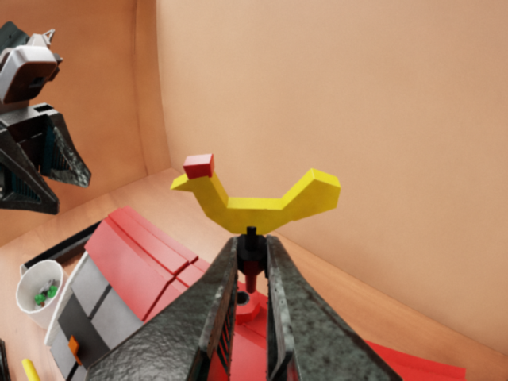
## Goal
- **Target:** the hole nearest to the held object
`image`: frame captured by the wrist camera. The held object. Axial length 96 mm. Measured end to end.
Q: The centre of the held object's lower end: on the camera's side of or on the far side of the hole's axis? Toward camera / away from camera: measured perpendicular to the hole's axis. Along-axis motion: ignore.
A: far side
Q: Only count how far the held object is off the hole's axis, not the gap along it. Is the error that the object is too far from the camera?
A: Yes
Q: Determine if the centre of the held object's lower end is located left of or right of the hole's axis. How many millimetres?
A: right, 6.1 mm
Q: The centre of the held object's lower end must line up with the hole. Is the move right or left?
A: left
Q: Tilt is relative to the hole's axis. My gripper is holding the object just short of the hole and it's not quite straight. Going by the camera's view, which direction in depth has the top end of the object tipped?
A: Toward the camera
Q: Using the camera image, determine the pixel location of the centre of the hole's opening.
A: [240, 298]
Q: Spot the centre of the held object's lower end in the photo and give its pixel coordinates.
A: [250, 292]
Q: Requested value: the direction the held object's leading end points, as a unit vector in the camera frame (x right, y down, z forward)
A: [-0.02, 0.72, 0.69]
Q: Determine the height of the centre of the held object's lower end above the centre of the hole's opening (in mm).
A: 3.7 mm
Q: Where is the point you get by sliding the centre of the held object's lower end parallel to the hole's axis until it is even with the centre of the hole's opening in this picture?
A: [250, 295]
